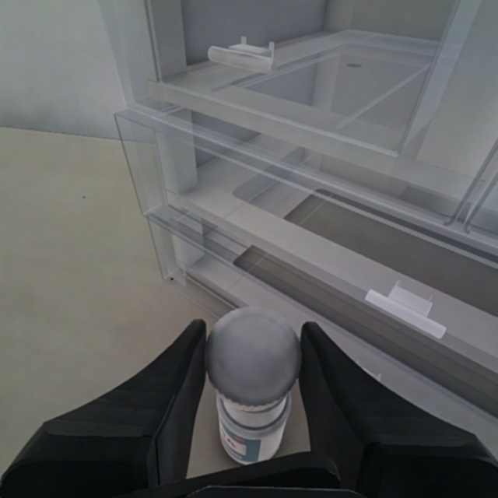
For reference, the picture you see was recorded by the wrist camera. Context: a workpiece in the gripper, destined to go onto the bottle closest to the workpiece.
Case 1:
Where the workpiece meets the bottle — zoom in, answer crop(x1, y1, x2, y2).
crop(160, 290, 350, 480)
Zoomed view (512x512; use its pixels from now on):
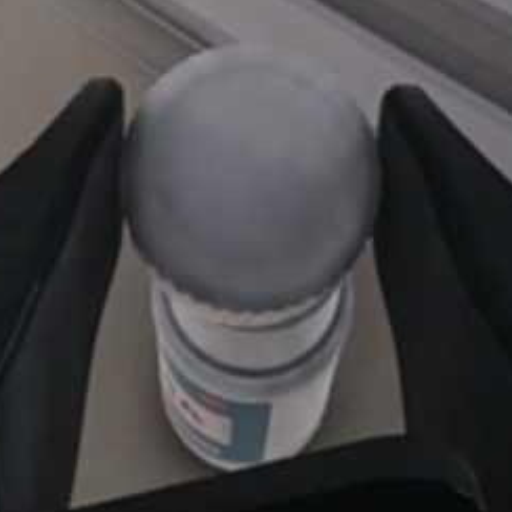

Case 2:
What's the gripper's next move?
Tilt the workpiece's top 2° left and 15° farther from the camera, pivoting on its bottom. Move the workpiece 2.4 mm right and 2.0 mm farther from the camera. Then slide it straight on.

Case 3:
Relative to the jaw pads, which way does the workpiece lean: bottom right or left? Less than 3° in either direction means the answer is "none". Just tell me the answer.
none

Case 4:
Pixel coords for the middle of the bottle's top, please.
[256, 235]

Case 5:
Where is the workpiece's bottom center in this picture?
[245, 195]

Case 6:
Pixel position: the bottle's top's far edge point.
[262, 151]

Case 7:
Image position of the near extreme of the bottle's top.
[250, 332]

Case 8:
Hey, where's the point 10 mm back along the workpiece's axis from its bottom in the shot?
[248, 180]

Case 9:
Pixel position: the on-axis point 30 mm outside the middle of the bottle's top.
[265, 139]

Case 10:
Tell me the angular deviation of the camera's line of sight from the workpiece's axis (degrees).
12

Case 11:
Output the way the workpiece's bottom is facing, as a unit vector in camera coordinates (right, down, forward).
[-0.04, 0.53, 0.85]

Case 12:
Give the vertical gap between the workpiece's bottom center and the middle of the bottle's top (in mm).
17.0

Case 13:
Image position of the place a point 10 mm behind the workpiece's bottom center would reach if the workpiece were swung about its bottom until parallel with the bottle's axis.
[247, 161]

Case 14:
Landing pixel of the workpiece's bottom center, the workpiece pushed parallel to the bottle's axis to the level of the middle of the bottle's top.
[241, 245]

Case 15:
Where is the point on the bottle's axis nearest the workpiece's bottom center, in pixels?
[261, 184]

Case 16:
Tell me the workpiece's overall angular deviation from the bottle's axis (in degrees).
15
